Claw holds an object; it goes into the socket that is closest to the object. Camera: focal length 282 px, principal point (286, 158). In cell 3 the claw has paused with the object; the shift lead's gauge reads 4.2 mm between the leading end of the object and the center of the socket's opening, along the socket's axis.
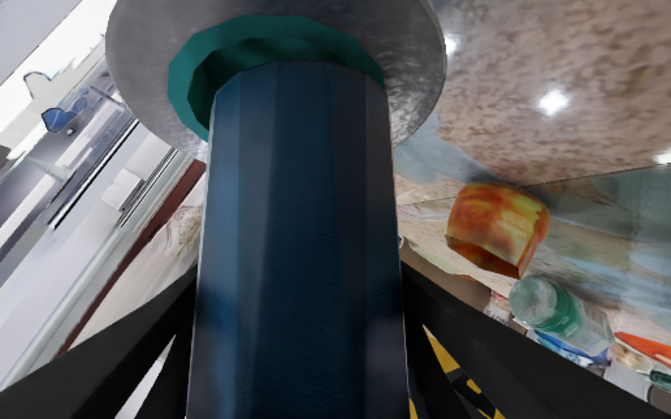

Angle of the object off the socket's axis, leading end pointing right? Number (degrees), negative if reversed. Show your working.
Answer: Leading end at (299, 120)
50 mm back along its center line: (298, 232)
If it were straight, that would be at (298, 230)
The difference has a component of 0.5 px right
At about 2.68 px/mm, that's 0.5 / 2.68 = 0.2 mm
Its tail end leans asin(0.2 / 50) = 0° that way
Answer: 0
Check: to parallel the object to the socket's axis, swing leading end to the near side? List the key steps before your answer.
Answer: If it were straight, the object would be seen about 53° from end-on
It's seen about 57° from end-on
Its tail end leans 57 - 53 = 4° to the far side, so its leading end points to the near side
Answer: No
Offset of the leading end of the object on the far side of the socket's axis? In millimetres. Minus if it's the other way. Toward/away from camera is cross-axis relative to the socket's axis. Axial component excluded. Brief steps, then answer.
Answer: Leading end at (299, 120), socket at (276, 112)
Gap along the axis ≈ 4.2 mm
Pushed straight in, it lands at (299, 113)
Its miss has a component of 0.5 px to the far side
Scale that way ≈ 1.37 px/mm
Offset = 0.5 / 1.37 = 0.4 mm
Answer: 0.4
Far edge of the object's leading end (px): (295, 158)
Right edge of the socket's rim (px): (363, 115)
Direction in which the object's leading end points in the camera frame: [0.03, -0.90, 0.43]
